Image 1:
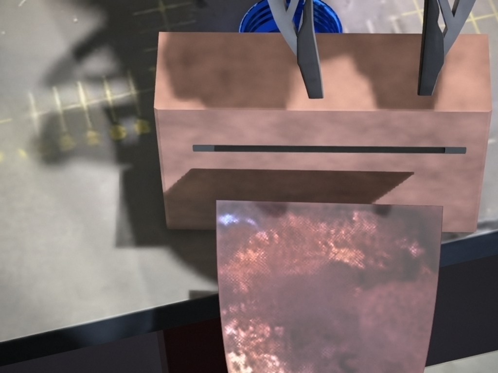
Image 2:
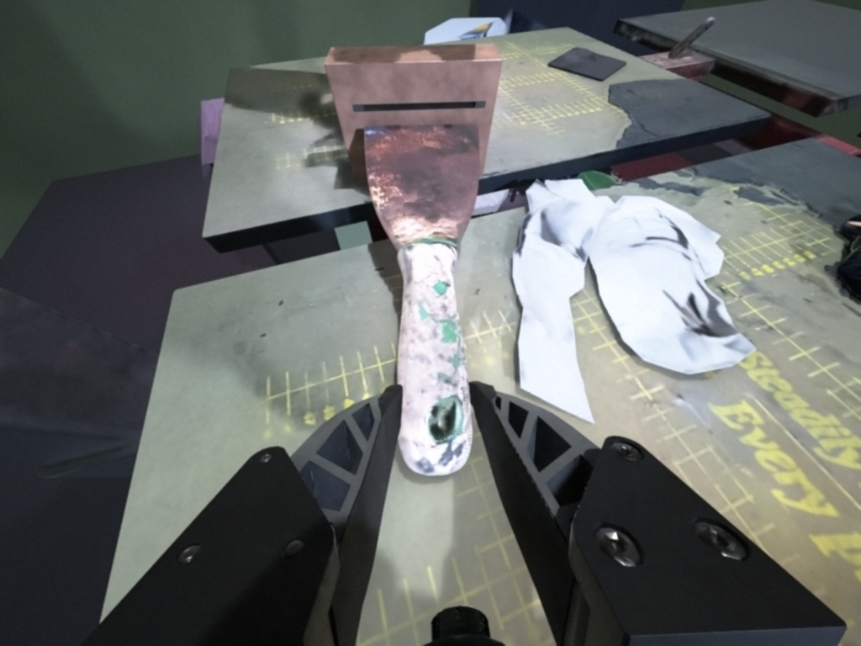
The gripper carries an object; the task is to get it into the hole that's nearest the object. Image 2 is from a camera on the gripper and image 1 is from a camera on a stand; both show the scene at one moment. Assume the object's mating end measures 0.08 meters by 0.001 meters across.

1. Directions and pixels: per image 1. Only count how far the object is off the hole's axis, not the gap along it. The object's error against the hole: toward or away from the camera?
Away
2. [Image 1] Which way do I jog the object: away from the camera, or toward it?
toward
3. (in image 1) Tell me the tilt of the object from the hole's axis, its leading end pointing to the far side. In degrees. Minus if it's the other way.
-11
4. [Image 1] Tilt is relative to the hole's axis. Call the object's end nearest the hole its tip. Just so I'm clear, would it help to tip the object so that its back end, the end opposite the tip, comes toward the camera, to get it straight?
Yes
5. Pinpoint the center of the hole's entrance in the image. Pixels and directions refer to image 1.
(329, 149)
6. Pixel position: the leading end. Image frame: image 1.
(329, 202)
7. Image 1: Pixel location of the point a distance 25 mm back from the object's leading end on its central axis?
(327, 268)
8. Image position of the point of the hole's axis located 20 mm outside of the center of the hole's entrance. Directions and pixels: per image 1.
(328, 195)
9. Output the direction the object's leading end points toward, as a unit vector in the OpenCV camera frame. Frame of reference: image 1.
[0.04, -0.92, 0.40]
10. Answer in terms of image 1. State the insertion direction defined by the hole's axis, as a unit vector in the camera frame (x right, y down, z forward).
[0.03, -0.83, 0.56]
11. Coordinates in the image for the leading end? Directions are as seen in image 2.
(421, 124)
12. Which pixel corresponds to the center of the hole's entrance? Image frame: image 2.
(419, 106)
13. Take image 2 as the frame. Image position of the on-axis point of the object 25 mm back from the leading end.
(422, 150)
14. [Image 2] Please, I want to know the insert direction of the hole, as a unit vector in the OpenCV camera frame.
[-0.06, -0.86, 0.50]
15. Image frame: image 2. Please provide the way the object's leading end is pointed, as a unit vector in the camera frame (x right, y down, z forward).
[-0.05, -0.94, 0.33]
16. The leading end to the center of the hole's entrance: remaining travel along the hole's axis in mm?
20.9 mm
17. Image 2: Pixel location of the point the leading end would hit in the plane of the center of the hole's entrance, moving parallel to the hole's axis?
(420, 111)
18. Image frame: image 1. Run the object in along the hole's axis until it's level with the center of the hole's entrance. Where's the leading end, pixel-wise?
(329, 154)
